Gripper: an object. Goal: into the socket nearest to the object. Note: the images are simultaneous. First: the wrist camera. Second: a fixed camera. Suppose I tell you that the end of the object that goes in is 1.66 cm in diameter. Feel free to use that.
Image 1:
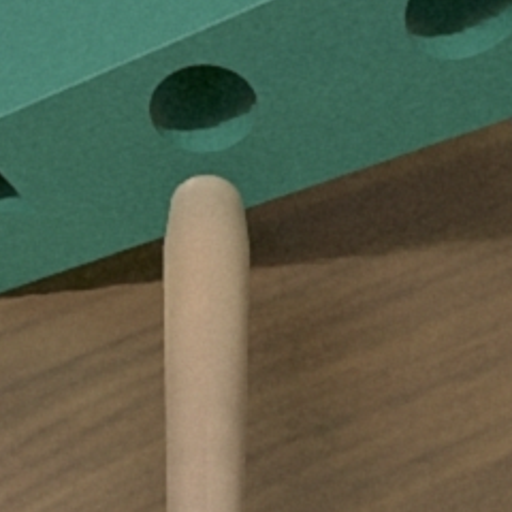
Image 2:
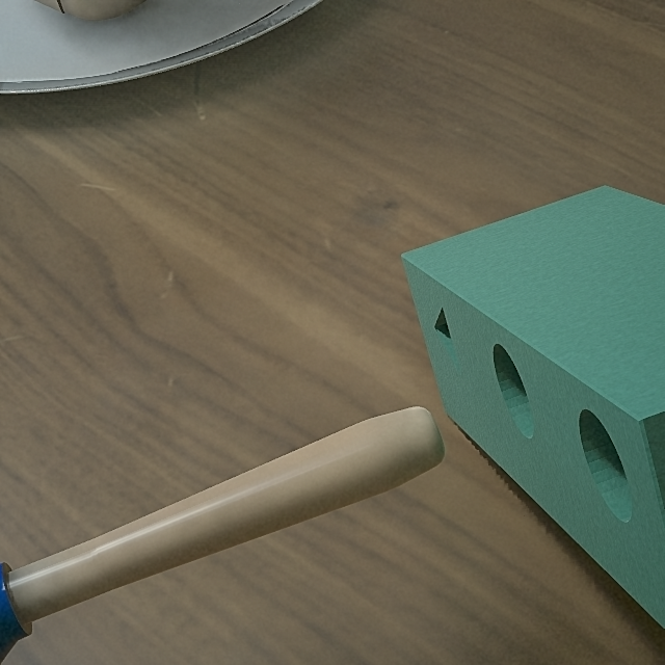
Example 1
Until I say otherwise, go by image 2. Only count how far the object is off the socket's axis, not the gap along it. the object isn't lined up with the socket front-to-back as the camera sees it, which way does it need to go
forward, toward the camera

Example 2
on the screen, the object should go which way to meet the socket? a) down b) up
b

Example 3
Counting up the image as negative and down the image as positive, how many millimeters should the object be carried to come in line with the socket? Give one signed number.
-2.9 mm

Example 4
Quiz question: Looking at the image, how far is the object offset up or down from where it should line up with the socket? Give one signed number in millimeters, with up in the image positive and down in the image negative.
-2.9 mm

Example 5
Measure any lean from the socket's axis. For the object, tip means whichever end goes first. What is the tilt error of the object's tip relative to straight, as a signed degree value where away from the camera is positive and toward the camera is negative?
-5°

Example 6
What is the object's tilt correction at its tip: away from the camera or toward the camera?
The tip needs 5° away from the camera.

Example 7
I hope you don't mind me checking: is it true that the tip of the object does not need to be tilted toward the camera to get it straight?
Yes

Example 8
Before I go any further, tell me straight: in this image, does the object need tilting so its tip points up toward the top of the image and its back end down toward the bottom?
No

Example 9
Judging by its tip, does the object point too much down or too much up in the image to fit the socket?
up
